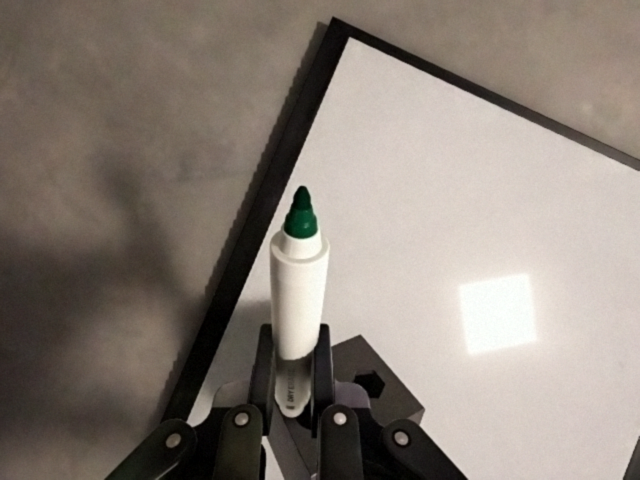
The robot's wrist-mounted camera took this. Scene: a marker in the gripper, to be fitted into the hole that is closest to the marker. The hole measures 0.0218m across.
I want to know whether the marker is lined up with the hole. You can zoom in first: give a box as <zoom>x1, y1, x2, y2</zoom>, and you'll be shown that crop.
<zoom>200, 290, 370, 460</zoom>
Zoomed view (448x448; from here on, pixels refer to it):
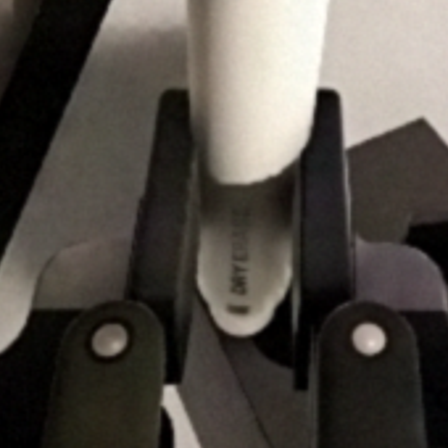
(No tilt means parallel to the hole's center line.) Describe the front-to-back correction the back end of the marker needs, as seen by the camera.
Leaning away from the camera
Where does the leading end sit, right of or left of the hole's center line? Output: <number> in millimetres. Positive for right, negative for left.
-11.8
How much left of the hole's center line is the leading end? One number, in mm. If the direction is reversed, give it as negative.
11.8
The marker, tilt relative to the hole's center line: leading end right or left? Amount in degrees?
Left, 1 deg
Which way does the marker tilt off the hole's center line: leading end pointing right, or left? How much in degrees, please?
Left, 1 deg
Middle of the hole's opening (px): [300, 316]
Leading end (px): [242, 303]
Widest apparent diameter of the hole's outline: 107 px
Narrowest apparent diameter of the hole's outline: 101 px
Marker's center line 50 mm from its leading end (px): [248, 171]
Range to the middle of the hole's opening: 20.1 cm
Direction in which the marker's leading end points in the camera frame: [-0.07, 0.75, 0.65]
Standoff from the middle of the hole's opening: 3.7 mm
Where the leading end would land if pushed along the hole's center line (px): [242, 314]
